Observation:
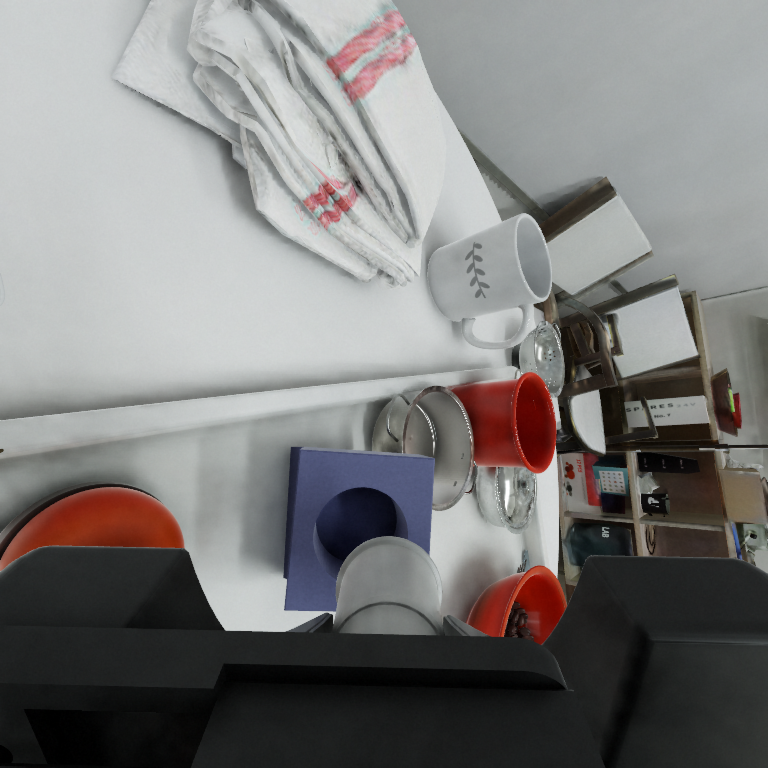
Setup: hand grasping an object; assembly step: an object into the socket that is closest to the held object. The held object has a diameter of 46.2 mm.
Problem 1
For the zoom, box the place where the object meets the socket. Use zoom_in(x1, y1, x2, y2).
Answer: zoom_in(260, 430, 510, 680)
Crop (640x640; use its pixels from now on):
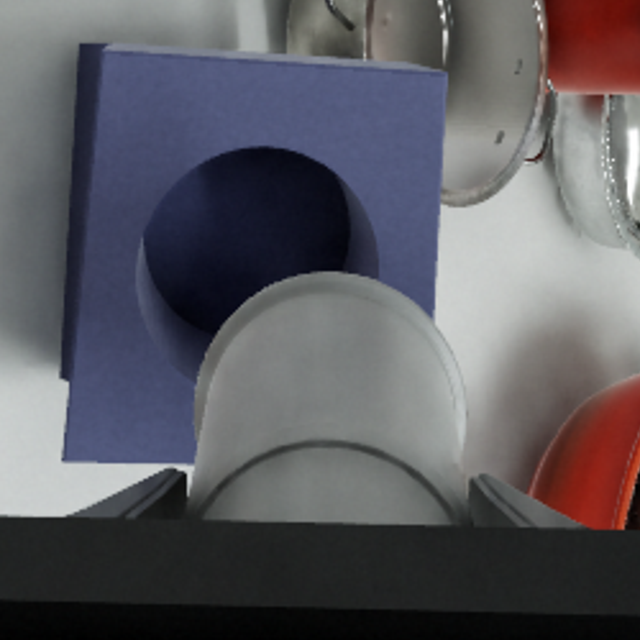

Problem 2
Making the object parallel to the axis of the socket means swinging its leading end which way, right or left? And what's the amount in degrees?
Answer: left, 9°

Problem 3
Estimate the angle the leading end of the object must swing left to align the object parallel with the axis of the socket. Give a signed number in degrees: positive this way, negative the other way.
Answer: +9

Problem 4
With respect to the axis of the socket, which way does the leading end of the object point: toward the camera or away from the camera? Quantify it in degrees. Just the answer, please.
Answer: toward, 1°

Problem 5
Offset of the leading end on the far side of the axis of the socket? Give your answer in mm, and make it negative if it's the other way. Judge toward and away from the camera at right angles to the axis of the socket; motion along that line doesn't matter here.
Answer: +16

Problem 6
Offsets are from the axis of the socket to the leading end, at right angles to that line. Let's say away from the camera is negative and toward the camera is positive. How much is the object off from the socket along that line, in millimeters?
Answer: -16 mm
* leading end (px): [330, 406]
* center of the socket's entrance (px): [259, 270]
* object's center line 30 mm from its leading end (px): [328, 502]
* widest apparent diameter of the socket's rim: 254 px
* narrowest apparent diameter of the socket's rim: 239 px
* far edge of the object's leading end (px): [374, 538]
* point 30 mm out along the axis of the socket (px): [271, 312]
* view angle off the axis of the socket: 14°
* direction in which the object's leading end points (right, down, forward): [0.02, 0.05, 1.00]
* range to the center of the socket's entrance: 23.0 cm
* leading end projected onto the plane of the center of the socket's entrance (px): [305, 338]
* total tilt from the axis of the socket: 9°
